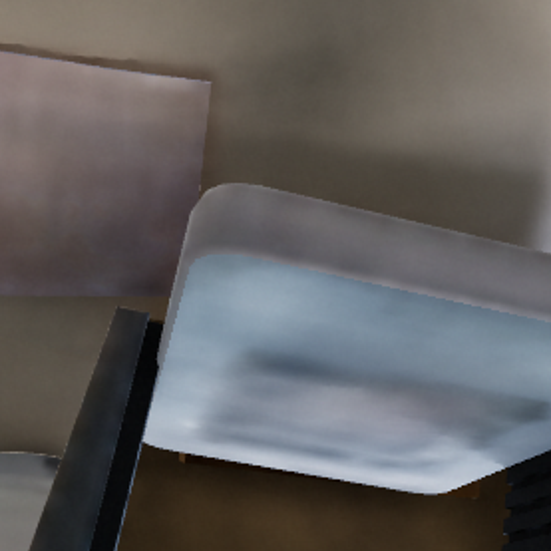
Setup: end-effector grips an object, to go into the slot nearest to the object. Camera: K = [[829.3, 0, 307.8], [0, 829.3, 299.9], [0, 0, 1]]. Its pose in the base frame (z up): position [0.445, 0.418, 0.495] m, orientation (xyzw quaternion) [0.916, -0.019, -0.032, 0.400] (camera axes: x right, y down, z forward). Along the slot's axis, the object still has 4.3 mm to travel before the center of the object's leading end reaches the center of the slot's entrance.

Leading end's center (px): (294, 452)
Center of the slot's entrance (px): (333, 458)
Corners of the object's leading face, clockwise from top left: (155, 407), (430, 457), (427, 495), (147, 447)
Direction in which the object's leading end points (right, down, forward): [-0.24, 0.36, 0.90]
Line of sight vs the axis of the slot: 9°
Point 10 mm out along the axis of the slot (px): (340, 454)
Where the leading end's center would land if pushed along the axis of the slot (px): (292, 454)
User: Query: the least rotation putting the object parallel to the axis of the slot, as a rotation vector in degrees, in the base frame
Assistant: [7, -4, 6]
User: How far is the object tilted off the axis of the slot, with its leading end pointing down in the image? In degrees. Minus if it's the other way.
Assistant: 7
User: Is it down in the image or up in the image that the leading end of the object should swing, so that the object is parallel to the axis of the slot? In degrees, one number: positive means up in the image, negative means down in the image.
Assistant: 7
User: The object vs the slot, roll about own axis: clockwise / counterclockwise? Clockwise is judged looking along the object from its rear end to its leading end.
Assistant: Clockwise
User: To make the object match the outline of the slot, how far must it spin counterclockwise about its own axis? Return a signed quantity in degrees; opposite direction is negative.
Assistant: 2
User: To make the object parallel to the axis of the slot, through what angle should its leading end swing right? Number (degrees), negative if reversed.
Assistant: 7
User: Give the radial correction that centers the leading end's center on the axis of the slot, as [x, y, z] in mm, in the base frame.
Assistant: [8.4, -1.7, -0.2]
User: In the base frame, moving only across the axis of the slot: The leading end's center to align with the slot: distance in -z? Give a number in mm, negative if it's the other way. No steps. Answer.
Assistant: 0
